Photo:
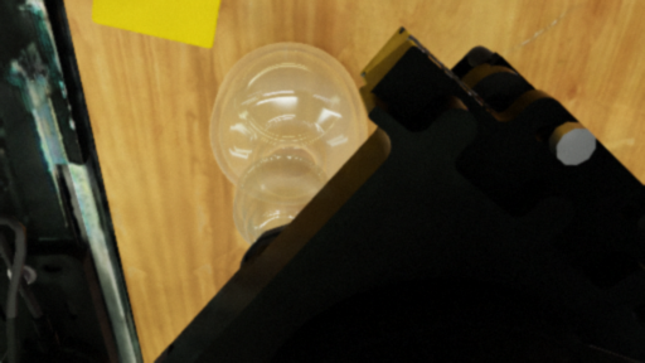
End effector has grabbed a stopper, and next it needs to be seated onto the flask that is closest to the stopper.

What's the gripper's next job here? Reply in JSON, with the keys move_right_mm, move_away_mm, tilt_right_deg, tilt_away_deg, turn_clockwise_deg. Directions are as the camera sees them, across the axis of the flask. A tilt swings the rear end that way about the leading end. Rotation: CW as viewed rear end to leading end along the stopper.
{"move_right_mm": 2.8, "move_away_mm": 0.7, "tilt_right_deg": 0, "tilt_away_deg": 7, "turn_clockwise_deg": 0}
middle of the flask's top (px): (290, 170)
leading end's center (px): (284, 197)
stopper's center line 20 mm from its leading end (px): (283, 223)
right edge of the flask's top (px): (324, 170)
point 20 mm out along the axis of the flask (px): (291, 197)
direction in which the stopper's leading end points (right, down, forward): [-0.06, -0.44, 0.90]
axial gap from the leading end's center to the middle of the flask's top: 21 mm
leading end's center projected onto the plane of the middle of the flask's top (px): (283, 169)
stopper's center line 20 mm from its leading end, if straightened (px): (284, 228)
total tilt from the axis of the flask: 7°
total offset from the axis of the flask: 3 mm
